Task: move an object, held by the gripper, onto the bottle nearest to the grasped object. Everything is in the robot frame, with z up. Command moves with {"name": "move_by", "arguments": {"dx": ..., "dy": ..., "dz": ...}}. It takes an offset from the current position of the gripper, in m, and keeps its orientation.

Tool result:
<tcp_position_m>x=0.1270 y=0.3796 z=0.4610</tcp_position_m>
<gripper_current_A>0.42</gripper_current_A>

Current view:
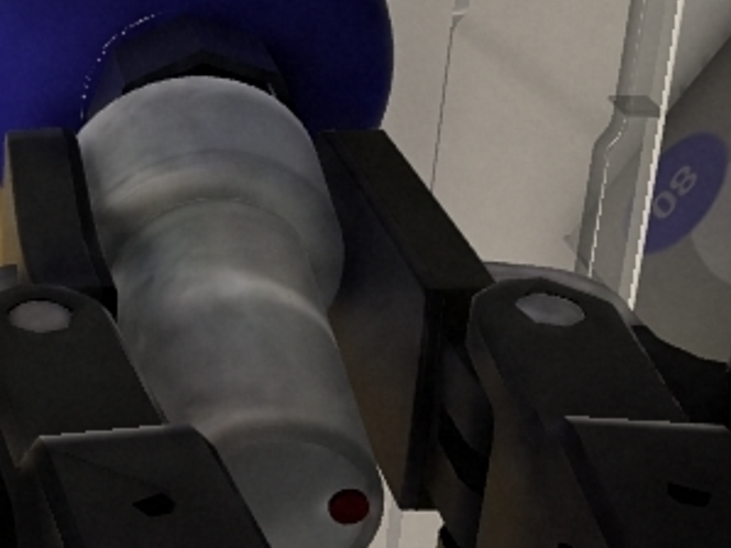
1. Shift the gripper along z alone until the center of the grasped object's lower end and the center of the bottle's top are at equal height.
{"name": "move_by", "arguments": {"dx": 0.0000, "dy": 0.0000, "dz": -0.0022}}
